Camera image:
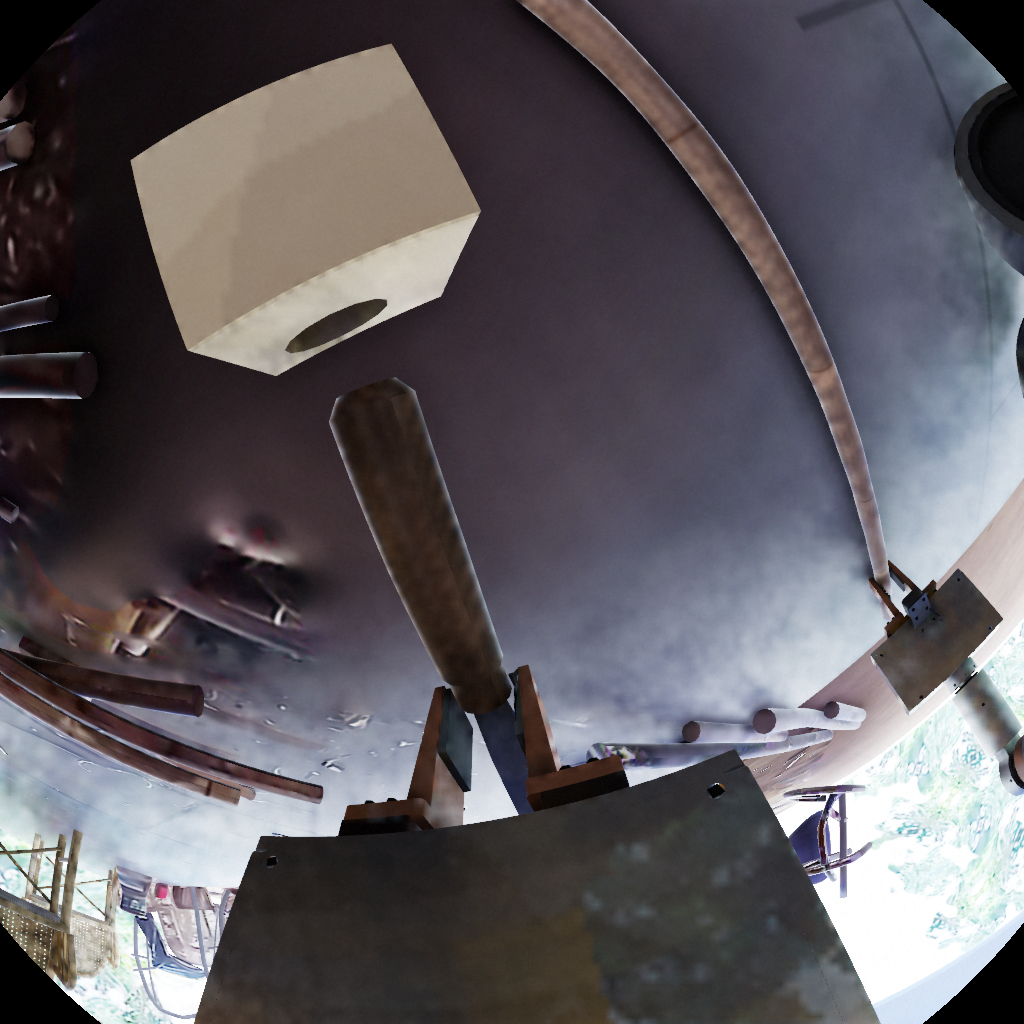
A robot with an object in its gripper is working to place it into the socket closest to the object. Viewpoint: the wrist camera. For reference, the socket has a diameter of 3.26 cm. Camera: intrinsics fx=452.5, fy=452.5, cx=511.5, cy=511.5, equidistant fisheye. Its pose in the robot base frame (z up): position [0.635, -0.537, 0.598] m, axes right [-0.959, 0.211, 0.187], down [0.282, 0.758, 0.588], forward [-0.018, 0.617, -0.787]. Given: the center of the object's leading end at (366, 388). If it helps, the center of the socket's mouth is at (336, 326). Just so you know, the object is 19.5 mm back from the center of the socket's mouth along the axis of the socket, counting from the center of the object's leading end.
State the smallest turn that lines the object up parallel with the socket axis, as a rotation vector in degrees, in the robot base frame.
[-1, -3, 6]
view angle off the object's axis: 85.6°
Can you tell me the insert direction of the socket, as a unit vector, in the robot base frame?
[0.14, -0.93, -0.34]
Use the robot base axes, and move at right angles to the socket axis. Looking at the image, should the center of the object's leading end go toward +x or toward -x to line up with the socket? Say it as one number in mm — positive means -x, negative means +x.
2.3
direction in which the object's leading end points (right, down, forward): [-0.29, -0.91, -0.28]
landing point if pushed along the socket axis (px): (341, 333)
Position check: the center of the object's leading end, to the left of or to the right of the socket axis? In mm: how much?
right, 0.2 mm
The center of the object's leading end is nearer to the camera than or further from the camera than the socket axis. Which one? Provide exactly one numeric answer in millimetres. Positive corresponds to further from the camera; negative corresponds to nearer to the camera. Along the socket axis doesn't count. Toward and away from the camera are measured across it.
12.5
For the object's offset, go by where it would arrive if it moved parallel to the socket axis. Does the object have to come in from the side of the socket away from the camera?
Yes
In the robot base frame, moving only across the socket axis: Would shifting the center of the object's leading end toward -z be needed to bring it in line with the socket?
no
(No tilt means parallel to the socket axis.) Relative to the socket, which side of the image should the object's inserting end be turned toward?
Left
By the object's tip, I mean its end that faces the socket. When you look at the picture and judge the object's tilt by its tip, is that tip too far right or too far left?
The tip is too far right.
